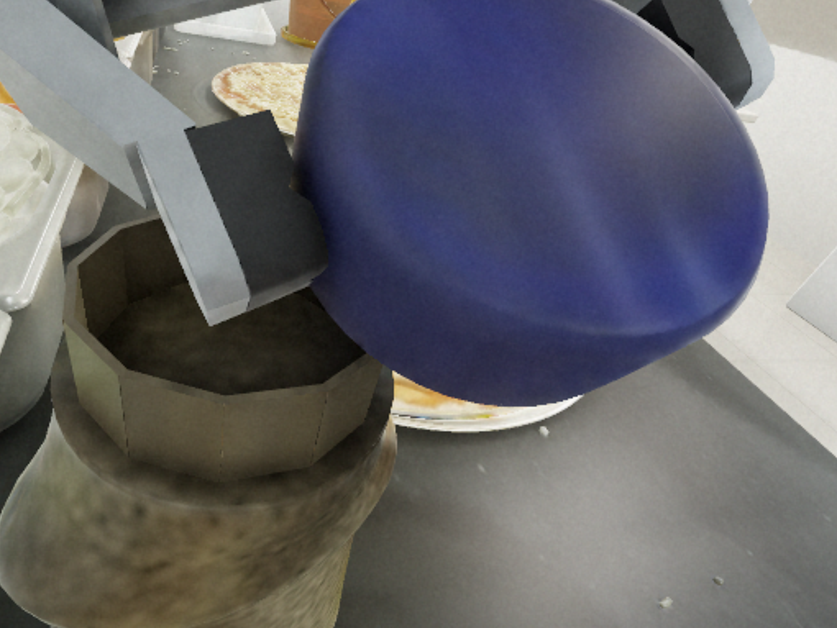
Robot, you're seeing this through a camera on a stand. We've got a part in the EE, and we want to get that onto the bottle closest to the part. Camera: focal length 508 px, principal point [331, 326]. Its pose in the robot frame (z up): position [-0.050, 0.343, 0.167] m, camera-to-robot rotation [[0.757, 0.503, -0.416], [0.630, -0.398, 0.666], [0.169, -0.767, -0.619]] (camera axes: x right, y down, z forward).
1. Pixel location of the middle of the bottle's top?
[240, 282]
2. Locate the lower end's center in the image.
[477, 220]
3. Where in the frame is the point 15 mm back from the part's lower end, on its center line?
[530, 149]
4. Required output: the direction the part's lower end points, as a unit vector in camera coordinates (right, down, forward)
[-0.16, 0.39, 0.91]
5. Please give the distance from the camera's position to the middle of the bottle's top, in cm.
8.1 cm
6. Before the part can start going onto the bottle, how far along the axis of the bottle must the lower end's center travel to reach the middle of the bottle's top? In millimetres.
15.6 mm
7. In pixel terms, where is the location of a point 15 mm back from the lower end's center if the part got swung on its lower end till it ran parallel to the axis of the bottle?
[517, 117]
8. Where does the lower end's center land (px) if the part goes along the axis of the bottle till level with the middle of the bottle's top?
[445, 303]
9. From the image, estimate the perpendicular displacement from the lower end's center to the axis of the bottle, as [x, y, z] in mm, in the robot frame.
[-24.7, -23.3, 0.0]
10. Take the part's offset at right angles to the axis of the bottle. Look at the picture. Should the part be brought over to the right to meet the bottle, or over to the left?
left
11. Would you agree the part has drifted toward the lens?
No
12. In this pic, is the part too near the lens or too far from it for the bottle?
Too far
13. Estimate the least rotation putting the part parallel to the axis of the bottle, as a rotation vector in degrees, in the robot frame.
[-21, -18, 0]
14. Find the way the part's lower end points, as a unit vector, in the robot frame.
[-0.31, 0.35, -0.89]
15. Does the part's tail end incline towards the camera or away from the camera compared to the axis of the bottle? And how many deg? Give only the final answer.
27° towards
